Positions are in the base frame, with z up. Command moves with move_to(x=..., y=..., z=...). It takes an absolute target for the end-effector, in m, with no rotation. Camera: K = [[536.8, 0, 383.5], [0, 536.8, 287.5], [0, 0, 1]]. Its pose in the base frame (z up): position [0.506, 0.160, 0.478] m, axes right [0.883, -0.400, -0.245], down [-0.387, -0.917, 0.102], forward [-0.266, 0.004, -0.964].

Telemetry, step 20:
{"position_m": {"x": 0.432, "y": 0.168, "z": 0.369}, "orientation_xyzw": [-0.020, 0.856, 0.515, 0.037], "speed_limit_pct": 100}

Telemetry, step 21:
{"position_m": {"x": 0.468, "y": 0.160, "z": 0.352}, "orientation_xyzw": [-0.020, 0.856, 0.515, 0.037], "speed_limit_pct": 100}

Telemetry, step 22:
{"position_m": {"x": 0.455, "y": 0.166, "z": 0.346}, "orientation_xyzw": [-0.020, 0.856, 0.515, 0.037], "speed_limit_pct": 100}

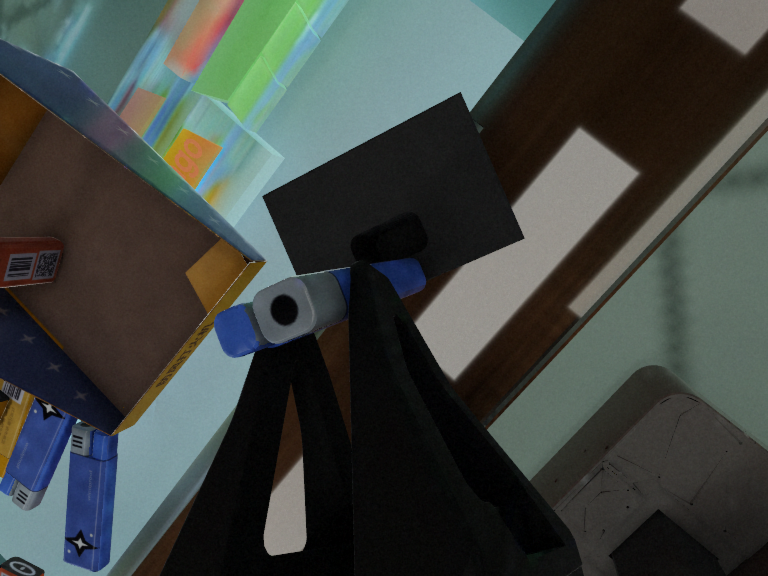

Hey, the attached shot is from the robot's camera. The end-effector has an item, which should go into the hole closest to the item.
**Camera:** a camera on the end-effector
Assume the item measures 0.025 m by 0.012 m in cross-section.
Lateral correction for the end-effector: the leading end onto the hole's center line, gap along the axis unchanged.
move_to(x=0.457, y=0.180, z=0.346)

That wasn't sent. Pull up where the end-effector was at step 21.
{"x": 0.468, "y": 0.160, "z": 0.352}

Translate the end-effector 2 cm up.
move_to(x=0.455, y=0.166, z=0.366)
